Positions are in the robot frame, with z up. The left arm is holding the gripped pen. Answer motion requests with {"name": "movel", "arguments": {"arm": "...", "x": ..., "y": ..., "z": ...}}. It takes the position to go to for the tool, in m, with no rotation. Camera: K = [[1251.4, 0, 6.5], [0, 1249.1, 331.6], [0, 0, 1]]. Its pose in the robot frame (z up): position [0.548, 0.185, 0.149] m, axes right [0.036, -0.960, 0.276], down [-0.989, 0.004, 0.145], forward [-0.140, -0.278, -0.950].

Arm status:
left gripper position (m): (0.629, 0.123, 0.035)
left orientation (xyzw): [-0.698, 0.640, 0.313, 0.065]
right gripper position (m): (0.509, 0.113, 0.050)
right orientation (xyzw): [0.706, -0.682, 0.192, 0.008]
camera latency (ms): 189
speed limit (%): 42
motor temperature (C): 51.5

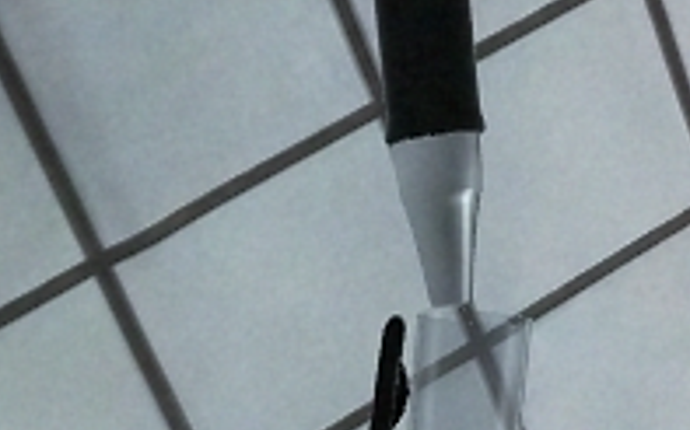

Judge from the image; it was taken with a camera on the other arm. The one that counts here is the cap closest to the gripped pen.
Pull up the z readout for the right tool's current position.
0.050 m
